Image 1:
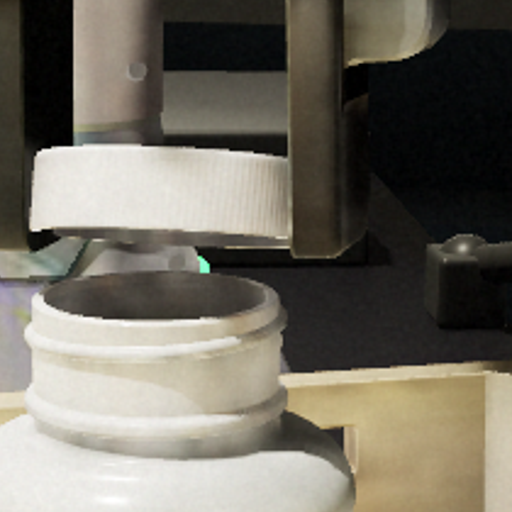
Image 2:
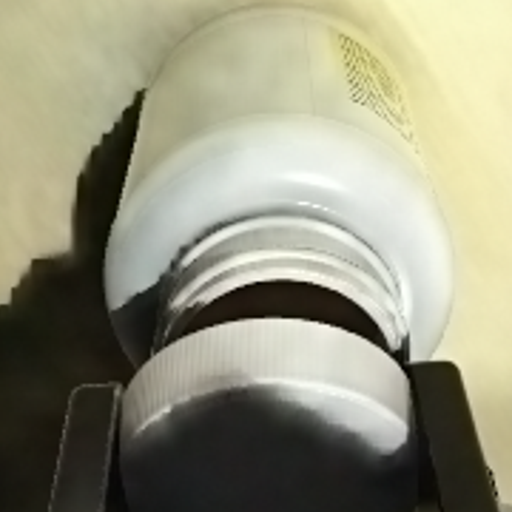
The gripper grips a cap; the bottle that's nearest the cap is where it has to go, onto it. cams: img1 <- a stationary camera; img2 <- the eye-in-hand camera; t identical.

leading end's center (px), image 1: (173, 237)
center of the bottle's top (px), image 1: (155, 295)
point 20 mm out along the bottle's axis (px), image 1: (154, 156)
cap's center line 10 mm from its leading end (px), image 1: (176, 167)
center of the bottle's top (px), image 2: (281, 378)
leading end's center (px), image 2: (267, 423)
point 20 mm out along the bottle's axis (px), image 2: (284, 464)
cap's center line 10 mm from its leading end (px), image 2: (270, 481)
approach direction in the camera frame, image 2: [0.04, -0.47, 0.88]
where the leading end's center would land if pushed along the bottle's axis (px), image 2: (267, 390)
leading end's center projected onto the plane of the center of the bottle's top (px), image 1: (173, 293)
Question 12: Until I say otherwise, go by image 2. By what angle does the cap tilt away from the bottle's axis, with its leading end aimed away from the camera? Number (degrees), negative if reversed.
-15
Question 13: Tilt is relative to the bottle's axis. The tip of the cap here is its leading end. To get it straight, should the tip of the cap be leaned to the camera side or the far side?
Lean it 15° to the far side.
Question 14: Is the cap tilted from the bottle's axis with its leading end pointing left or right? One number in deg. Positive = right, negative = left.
-2
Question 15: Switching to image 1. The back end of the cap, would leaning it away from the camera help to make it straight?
No
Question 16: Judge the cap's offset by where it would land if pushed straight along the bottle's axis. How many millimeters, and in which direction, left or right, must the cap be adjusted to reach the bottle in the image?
3 mm, left
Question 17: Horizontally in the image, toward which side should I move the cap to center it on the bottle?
The left.
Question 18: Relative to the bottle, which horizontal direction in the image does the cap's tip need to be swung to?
Right
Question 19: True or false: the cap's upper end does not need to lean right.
true
